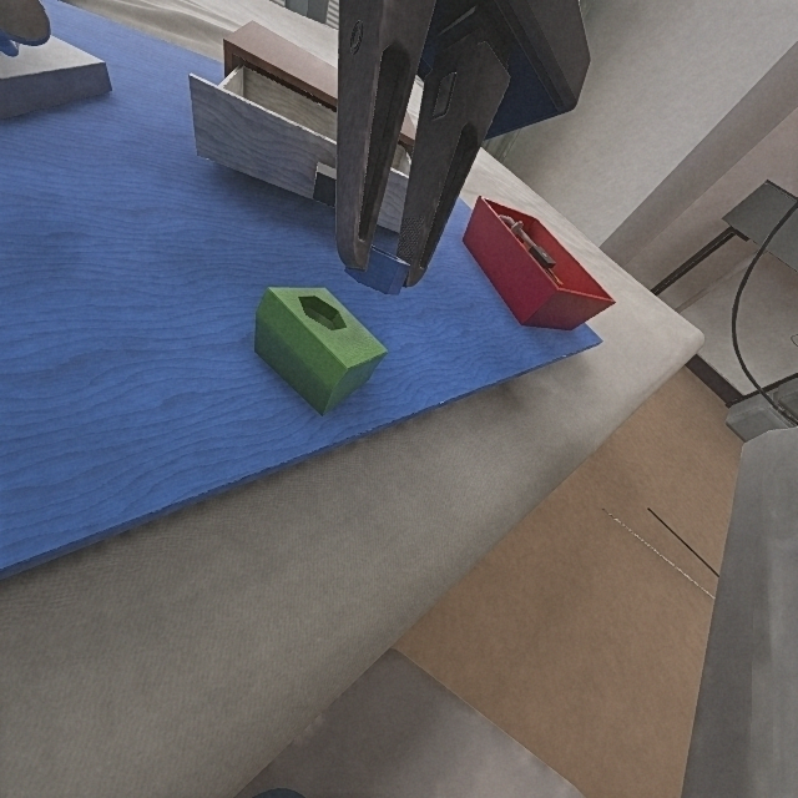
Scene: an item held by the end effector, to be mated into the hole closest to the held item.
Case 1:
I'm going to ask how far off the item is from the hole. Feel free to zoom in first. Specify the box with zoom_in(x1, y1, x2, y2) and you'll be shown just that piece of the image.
zoom_in(200, 240, 440, 480)
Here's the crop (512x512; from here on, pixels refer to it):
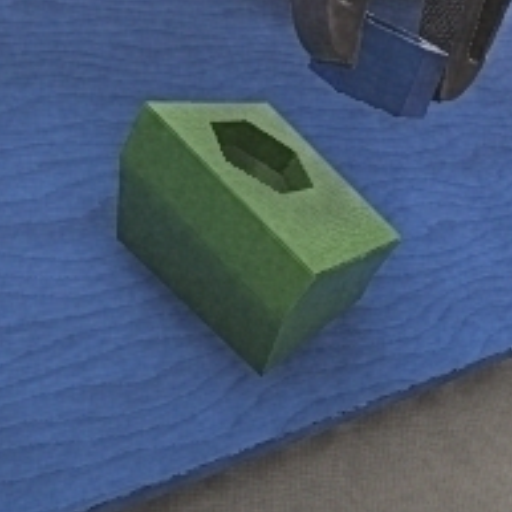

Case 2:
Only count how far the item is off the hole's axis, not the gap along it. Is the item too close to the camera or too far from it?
Too close

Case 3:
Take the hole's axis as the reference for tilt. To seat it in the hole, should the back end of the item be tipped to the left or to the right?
right

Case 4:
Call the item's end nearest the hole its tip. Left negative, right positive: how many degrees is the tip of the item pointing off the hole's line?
13°

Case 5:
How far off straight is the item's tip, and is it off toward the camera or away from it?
8°, toward the camera

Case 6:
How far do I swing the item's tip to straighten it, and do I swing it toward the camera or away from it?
8°, away from the camera

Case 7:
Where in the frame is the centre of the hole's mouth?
x=263, y=155

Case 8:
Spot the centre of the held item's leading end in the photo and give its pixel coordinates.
x=366, y=94

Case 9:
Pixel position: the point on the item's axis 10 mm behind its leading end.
x=387, y=39

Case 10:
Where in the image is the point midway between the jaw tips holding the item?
x=384, y=72

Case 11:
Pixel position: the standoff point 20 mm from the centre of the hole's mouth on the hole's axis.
x=309, y=79

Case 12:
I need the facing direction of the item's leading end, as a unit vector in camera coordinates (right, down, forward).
[-0.40, 0.80, 0.45]

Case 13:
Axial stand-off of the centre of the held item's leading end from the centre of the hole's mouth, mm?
28.5 mm

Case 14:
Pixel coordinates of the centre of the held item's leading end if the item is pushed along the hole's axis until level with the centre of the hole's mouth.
x=291, y=206
